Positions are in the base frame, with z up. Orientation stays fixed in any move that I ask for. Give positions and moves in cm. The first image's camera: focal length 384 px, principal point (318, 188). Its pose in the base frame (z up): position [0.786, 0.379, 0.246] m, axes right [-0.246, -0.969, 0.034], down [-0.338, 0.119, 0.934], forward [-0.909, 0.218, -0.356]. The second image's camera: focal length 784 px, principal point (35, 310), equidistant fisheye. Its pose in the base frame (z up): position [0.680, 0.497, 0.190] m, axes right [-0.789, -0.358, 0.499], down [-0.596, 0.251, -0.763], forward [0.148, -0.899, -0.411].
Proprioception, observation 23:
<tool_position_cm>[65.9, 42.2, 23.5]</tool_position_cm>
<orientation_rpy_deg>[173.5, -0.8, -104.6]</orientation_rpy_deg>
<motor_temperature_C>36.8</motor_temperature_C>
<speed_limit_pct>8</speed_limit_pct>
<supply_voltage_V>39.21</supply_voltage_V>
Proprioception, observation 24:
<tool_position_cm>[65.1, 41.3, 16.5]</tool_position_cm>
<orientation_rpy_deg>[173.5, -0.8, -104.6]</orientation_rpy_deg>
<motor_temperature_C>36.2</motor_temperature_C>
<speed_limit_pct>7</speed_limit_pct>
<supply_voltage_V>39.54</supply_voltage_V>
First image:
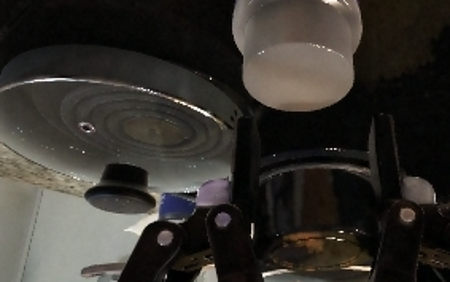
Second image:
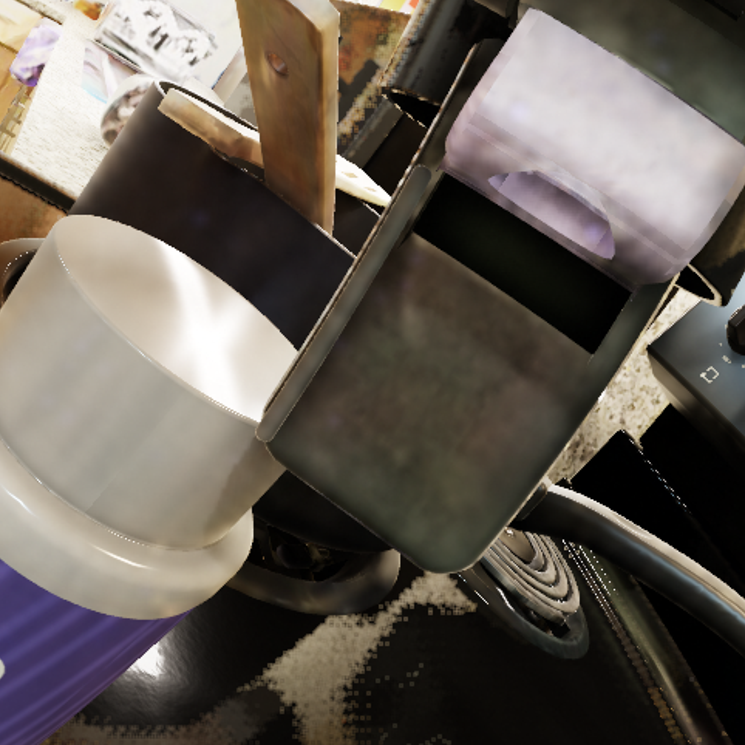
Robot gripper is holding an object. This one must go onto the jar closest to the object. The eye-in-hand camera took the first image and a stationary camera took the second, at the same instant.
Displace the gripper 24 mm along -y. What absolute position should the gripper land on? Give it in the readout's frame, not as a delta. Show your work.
Now at [65.1, 41.3, 16.5]
Move by [0.0, -2.4, 0.0]
x: 65.1 + 0.0 = 65.1
y: 41.3 - 2.4 = 38.9
z: 16.5 + 0.0 = 16.5
Answer: [65.1, 38.9, 16.5]

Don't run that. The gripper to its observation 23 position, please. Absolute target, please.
[65.9, 42.2, 23.5]
